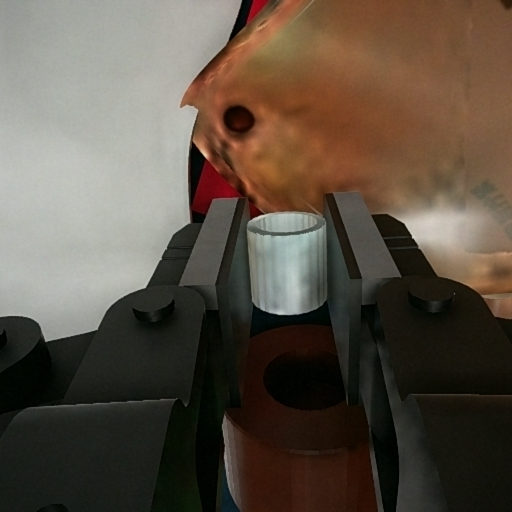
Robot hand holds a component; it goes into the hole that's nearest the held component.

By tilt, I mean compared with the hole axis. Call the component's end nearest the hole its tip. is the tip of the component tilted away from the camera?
no
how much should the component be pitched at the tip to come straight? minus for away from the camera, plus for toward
-5°
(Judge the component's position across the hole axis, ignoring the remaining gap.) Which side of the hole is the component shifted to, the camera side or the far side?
The far side, 1.8 mm.
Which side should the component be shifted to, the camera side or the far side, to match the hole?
The camera side, 1.8 mm.
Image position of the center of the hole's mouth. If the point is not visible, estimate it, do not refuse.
(308, 376)
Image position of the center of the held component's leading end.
(289, 298)
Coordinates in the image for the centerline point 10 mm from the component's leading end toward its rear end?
(287, 253)
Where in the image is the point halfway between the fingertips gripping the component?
(287, 254)
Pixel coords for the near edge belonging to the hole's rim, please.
(309, 410)
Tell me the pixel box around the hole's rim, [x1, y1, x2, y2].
[262, 348, 354, 410]
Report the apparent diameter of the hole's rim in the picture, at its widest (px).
92
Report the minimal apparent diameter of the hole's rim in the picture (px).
62
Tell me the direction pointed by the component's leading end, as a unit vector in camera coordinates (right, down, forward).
[0.06, 0.93, 0.36]
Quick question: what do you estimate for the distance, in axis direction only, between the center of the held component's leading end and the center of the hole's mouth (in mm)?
19.1
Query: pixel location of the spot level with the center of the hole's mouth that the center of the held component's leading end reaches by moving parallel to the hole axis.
(291, 371)
